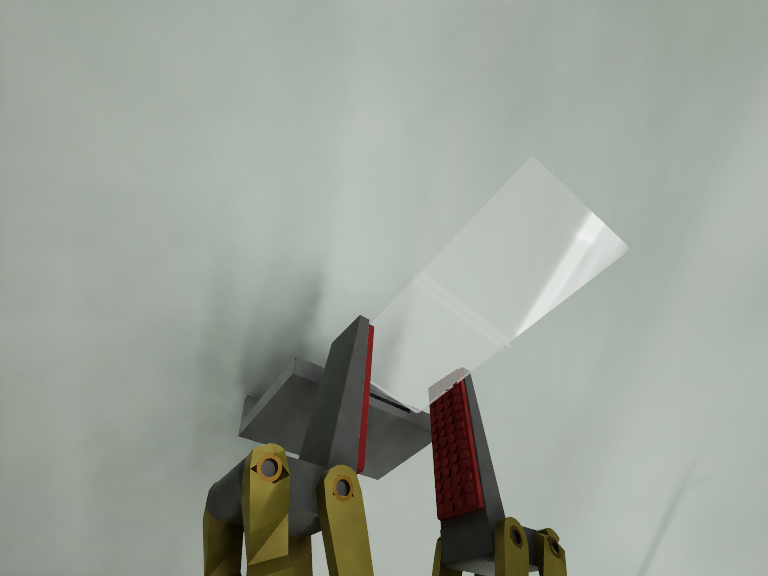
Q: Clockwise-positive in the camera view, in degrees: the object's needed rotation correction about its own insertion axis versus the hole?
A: -12°
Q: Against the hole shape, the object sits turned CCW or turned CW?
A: CW
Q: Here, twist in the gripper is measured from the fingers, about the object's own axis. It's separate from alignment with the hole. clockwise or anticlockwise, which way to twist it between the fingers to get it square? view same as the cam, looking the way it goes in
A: anticlockwise
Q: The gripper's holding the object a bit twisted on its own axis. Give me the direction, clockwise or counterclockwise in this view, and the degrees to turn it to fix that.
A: Counterclockwise, 12°
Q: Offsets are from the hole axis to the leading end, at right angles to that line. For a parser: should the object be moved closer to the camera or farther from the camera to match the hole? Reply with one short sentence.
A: It should be moved farther from the camera.
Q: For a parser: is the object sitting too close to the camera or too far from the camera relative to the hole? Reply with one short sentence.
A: It is too close to the camera.
